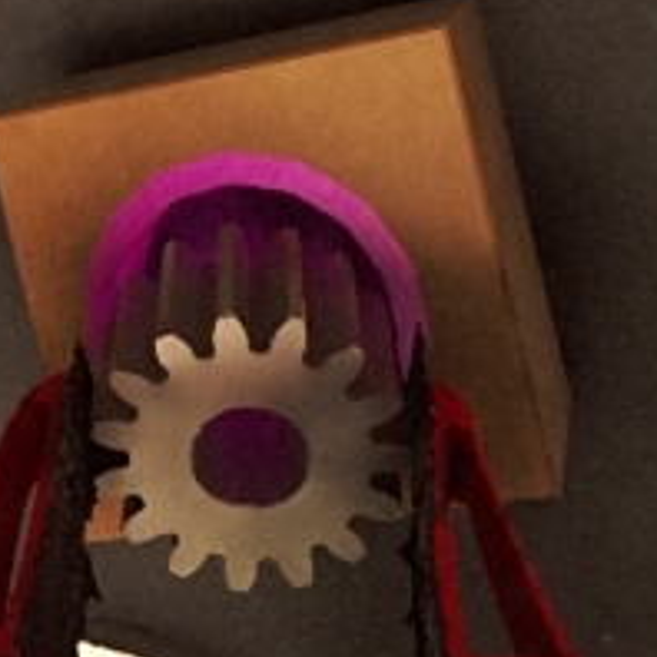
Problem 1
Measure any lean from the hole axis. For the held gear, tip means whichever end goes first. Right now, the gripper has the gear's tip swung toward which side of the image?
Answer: Left

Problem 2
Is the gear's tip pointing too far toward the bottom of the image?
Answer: No

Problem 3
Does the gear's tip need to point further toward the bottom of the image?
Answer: Yes

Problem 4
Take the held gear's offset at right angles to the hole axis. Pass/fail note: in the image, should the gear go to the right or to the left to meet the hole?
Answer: To the left

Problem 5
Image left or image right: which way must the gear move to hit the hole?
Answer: Image left

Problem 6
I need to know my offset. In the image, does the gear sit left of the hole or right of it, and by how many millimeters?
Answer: Right of it, 2.3 mm
